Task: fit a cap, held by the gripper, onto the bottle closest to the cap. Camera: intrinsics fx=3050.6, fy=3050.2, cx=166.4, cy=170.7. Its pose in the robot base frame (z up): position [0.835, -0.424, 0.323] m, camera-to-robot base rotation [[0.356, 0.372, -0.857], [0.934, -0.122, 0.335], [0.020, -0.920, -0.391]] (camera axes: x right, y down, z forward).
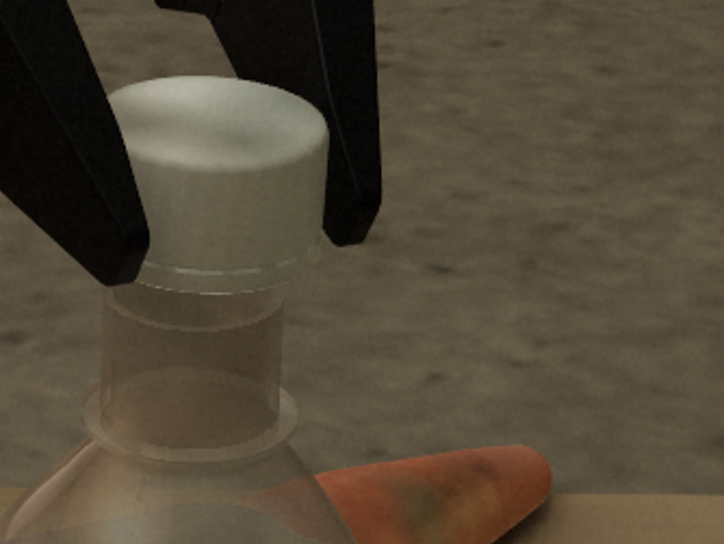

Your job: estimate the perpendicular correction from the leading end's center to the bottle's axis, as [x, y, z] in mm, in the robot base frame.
[5.8, -3.6, 0.0]
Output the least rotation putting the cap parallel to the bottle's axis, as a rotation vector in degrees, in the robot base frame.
[1, -1, 0]
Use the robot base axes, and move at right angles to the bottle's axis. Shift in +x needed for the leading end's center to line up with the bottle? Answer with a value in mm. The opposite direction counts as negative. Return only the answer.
5.8
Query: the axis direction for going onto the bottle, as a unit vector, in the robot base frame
[0.00, 0.00, -1.00]
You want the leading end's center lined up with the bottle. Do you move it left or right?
left
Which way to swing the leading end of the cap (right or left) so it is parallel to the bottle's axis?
right
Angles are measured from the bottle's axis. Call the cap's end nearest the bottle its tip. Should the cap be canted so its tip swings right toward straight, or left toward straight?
Right
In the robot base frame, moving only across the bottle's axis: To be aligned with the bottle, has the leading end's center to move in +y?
no
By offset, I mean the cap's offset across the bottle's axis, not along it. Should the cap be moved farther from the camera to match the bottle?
No
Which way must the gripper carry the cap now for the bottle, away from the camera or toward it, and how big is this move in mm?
Toward the camera, 6.7 mm.
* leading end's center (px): (203, 244)
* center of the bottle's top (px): (193, 290)
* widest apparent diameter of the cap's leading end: 235 px
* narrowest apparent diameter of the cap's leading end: 99 px
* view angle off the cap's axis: 65.2 degrees
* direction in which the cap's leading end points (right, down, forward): [-0.05, 0.92, 0.40]
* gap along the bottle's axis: 4.0 mm
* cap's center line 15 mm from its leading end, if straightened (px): (205, 143)
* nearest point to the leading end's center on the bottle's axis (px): (194, 264)
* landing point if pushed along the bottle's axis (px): (202, 270)
